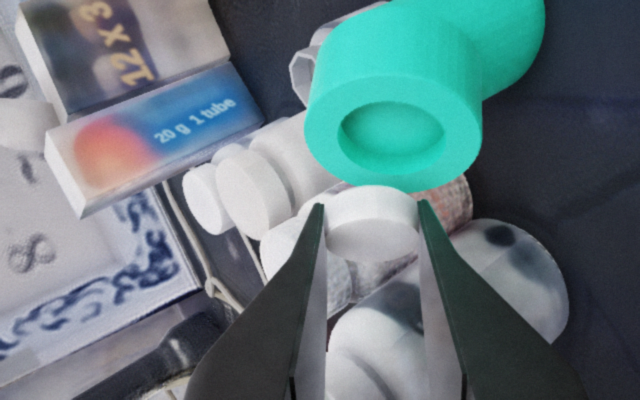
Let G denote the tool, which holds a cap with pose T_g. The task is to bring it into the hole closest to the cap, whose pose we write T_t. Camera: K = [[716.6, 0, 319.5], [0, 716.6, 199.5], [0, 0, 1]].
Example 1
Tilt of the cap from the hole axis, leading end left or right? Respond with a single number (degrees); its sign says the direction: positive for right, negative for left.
-8
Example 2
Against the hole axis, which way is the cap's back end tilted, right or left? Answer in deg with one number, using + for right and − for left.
8
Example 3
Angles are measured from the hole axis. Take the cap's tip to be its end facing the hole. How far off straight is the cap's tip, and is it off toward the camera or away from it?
6°, toward the camera
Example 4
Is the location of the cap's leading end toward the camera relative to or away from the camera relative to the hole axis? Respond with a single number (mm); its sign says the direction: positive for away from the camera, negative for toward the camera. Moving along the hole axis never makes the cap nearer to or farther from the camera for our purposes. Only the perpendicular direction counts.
16.4
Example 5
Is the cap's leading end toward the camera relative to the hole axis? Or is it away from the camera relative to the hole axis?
Away
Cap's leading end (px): (370, 207)
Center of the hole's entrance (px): (391, 140)
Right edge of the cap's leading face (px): (418, 207)
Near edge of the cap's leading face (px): (373, 182)
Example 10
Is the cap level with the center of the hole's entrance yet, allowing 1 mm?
No
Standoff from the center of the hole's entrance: 11.4 mm
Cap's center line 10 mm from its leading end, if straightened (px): (366, 236)
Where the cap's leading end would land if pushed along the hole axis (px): (373, 176)
